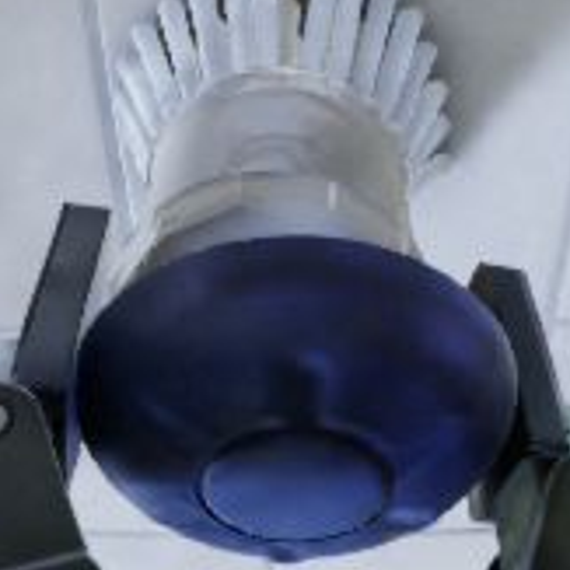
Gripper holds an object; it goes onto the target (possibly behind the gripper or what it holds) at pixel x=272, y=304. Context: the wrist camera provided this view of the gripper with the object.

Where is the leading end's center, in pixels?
(294, 405)

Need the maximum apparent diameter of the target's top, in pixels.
314 px

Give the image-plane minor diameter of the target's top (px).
233 px

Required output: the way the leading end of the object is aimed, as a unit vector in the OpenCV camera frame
[-0.03, -0.71, 0.70]

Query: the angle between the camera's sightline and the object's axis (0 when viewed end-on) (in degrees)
49 deg

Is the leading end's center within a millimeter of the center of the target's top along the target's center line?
No

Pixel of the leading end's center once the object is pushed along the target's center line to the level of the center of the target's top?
(297, 269)

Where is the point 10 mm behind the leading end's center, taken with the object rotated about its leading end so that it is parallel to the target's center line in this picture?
(293, 465)

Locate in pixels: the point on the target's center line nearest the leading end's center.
(265, 440)

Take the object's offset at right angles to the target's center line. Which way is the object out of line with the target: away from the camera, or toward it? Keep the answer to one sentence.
It is out of line toward the camera.

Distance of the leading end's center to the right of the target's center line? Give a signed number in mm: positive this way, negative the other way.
4

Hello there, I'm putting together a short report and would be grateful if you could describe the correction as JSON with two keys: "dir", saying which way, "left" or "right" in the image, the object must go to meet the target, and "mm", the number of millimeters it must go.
{"dir": "left", "mm": 4}

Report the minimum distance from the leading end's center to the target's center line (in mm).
9 mm
